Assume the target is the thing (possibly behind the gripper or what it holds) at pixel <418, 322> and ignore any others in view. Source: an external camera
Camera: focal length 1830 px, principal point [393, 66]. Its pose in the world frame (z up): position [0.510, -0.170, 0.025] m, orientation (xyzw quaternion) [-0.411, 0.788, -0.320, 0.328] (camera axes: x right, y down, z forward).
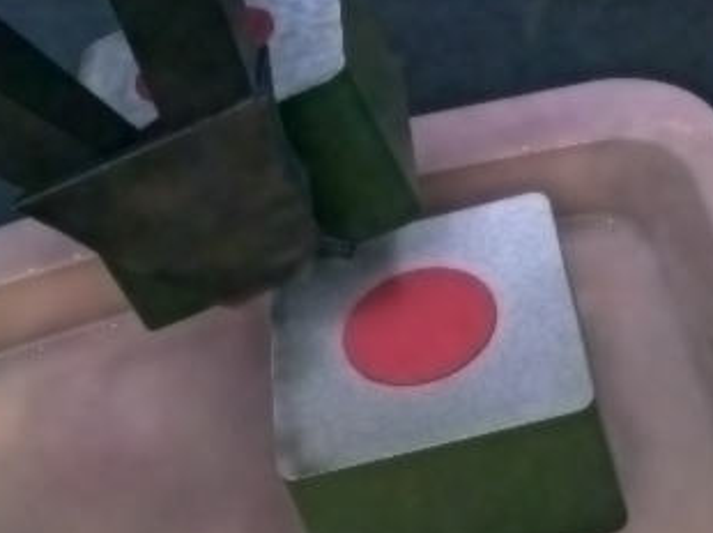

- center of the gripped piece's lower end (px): [283, 197]
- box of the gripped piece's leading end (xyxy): [146, 70, 426, 341]
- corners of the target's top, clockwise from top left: [265, 253], [546, 183], [597, 402], [272, 480]
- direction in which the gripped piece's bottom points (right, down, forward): [0.42, 0.79, 0.44]
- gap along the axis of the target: 6.0 mm
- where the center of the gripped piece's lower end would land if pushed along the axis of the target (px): [297, 232]
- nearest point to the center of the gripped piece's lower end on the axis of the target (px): [405, 286]
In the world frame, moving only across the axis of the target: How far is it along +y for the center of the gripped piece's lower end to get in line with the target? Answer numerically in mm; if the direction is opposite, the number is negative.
-4.6
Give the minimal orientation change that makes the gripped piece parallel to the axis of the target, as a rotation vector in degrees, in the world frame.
[6, -11, 0]
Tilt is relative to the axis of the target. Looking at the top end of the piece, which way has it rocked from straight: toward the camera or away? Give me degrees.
Away from the camera, 9°
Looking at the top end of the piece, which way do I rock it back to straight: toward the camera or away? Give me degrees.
Toward the camera, 9°
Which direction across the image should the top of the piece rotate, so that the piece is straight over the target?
Right
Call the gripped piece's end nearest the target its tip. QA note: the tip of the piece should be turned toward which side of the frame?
Left
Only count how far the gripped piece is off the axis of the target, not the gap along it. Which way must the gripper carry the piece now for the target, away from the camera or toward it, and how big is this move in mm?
Toward the camera, 23.3 mm.
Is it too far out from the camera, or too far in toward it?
Too far out from the camera, 23.3 mm.
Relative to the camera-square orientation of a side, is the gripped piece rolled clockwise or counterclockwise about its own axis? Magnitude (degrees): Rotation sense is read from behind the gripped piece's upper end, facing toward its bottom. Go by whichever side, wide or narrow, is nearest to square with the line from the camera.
clockwise, 15°
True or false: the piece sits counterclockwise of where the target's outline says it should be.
True.
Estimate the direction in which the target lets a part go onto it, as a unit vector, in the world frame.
[0.00, 0.00, -1.00]
